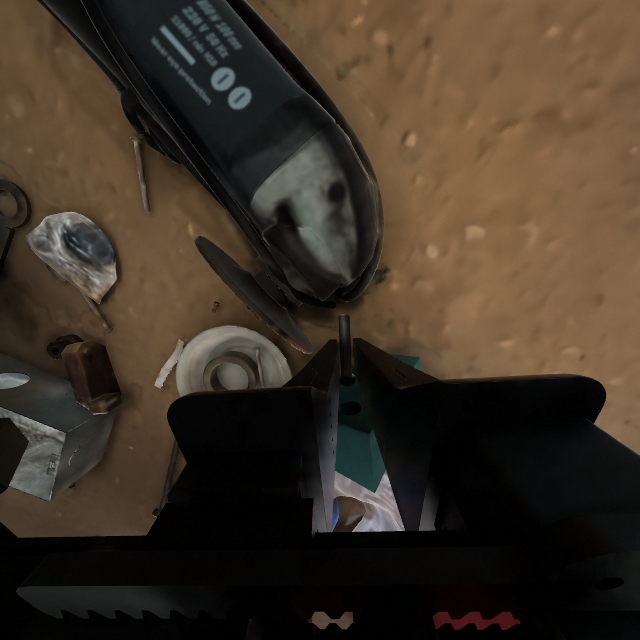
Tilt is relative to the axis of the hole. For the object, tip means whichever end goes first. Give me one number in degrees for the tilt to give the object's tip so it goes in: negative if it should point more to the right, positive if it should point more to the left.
-4°
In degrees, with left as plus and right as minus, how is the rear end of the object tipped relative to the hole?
-4°
